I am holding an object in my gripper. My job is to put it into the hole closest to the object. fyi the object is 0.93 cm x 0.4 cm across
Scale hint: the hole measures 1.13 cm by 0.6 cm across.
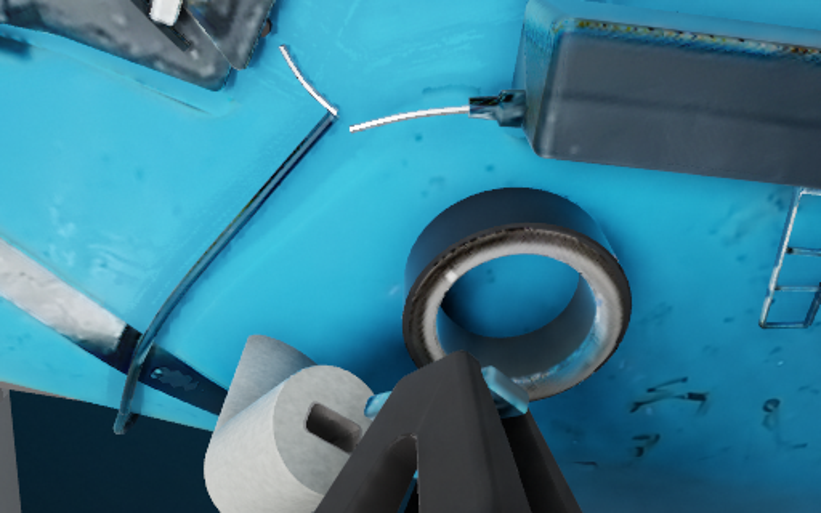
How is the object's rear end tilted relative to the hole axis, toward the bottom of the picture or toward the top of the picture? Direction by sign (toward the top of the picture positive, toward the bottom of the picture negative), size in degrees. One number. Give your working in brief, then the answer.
Leading end at (382, 417)
20 mm back along its center line: (465, 399)
If it were straight, that would be at (454, 380)
The difference has a component of 22.3 px toward the bottom of the picture
At about 6.64 px/mm, that's 22.3 / 6.64 = 3.4 mm
Its rear end leans asin(3.4 / 20) = 10° that way, so its leading end points toward the top of the picture
=> -10

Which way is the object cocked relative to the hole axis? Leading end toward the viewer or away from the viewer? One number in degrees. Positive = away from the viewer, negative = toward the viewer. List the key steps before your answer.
If it were straight, the object would be seen about 38° from end-on
It's seen about 40° from end-on
Its rear end leans 40 - 38 = 2° away from the viewer, so its leading end points toward the viewer
=> -2

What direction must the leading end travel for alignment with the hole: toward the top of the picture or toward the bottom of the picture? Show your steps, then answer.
Leading end at (382, 417), hole at (333, 428)
Gap along the axis ≈ 15.5 mm
Pushed straight in, it lands at (337, 440)
Its miss has a component of 13.2 px toward the bottom of the picture
Scale that way ≈ 5.33 px/mm
Offset = 13.2 / 5.33 = 2.5 mm
=> up

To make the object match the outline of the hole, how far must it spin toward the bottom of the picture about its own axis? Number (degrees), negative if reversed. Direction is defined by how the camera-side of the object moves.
-1

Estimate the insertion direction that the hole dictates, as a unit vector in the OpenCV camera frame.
[-0.58, 0.45, 0.68]

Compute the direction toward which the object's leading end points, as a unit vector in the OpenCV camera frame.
[-0.66, 0.30, 0.68]
